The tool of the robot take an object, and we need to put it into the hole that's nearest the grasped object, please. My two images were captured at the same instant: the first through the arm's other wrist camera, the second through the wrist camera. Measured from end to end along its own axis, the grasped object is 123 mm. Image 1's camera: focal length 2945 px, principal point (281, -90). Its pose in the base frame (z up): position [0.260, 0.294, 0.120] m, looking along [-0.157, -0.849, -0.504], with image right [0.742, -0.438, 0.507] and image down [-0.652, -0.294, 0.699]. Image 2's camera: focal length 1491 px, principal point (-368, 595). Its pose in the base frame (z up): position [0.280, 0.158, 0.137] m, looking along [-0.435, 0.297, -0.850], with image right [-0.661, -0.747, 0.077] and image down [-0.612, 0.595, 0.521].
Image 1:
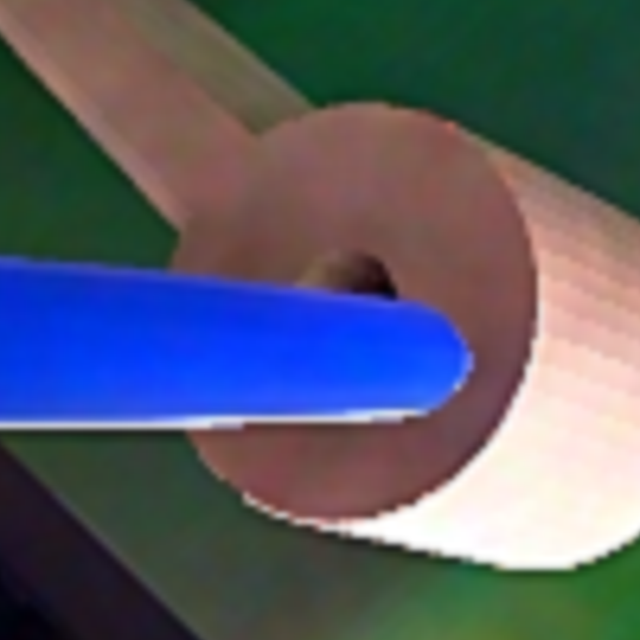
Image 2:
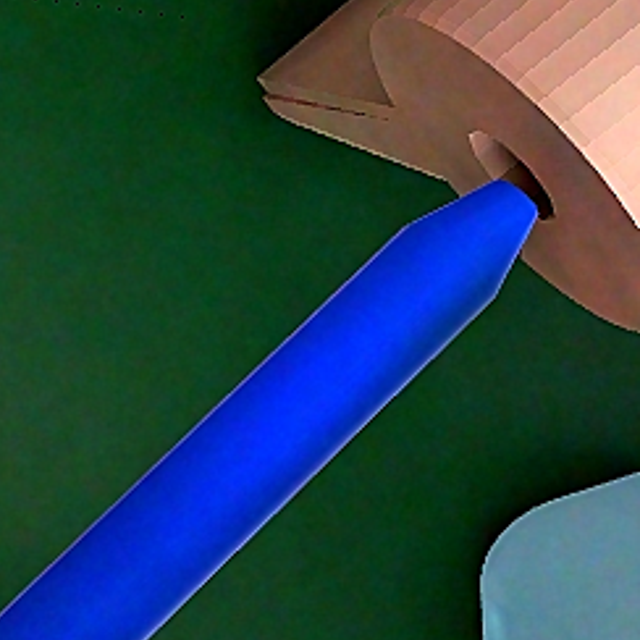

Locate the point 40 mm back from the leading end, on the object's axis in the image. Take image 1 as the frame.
(82, 346)
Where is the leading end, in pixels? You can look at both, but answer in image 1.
(447, 360)
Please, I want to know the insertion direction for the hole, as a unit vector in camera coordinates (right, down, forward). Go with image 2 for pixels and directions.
[0.73, -0.61, -0.31]
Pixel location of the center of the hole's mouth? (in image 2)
(511, 175)
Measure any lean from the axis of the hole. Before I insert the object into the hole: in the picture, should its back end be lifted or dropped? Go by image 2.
Lifted
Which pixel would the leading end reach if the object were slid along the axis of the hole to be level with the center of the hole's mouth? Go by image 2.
(561, 161)
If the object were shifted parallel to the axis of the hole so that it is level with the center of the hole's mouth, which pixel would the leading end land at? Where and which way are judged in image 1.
(467, 367)
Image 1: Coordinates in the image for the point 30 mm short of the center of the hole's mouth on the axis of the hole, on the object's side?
(97, 220)
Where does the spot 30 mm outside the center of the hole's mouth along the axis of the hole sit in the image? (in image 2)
(123, 475)
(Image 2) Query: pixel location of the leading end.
(516, 196)
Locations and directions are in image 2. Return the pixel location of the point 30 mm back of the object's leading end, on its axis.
(137, 563)
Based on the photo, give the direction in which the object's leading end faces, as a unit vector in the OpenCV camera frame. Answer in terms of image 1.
[0.49, 0.15, 0.86]
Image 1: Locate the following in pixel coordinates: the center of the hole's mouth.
(343, 308)
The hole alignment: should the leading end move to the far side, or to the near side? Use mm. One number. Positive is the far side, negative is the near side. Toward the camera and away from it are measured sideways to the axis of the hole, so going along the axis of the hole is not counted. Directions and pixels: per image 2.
9
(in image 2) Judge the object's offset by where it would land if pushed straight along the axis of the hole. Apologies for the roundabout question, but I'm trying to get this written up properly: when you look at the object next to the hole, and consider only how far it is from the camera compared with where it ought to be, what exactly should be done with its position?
Move it farther from the camera
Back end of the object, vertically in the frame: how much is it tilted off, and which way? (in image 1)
7°, down
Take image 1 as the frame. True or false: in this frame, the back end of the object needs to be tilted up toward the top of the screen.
True
